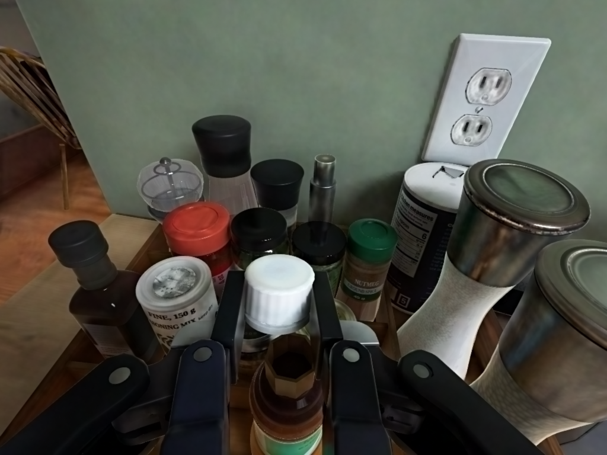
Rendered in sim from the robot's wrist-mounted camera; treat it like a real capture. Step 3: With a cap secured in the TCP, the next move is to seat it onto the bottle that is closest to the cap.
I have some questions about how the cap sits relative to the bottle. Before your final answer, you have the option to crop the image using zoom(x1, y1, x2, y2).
zoom(180, 210, 390, 420)
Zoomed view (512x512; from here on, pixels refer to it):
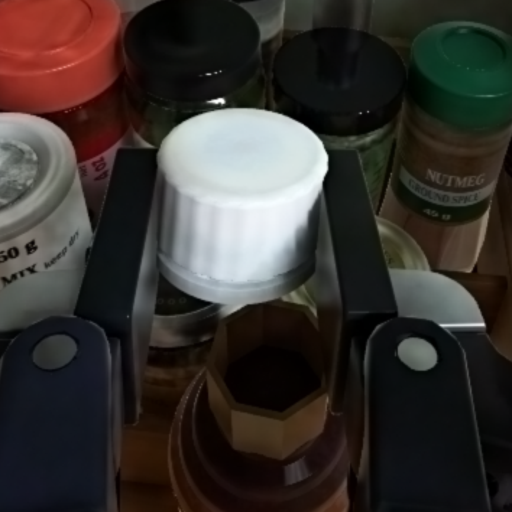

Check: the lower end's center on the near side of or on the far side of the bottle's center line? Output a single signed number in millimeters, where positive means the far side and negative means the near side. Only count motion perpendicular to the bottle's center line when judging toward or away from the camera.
7.4

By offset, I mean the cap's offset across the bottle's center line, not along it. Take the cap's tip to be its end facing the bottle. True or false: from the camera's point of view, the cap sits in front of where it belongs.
False

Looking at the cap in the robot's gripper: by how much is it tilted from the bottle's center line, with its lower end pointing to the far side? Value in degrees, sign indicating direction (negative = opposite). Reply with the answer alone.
-13

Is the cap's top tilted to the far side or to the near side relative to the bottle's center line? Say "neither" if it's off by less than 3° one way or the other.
Far side

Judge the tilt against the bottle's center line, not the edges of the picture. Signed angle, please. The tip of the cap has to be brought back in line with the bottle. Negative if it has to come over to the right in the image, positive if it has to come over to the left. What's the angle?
-3°

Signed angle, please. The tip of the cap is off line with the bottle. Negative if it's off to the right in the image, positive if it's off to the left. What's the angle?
3°

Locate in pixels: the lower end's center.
(238, 240)

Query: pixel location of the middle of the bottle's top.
(271, 353)

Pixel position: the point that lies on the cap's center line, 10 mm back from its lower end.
(240, 194)

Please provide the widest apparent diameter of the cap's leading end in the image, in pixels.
173

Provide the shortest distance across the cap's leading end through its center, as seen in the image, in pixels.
118

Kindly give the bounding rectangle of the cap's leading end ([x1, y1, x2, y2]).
[150, 187, 323, 306]

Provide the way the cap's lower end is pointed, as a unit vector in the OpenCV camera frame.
[-0.08, 0.90, 0.44]

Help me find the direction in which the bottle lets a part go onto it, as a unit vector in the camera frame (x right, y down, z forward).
[-0.03, 0.78, 0.63]

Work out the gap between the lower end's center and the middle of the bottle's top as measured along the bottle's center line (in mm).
25.1

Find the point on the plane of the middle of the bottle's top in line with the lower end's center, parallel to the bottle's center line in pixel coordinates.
(241, 318)

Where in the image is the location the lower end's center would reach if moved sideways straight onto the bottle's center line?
(272, 276)
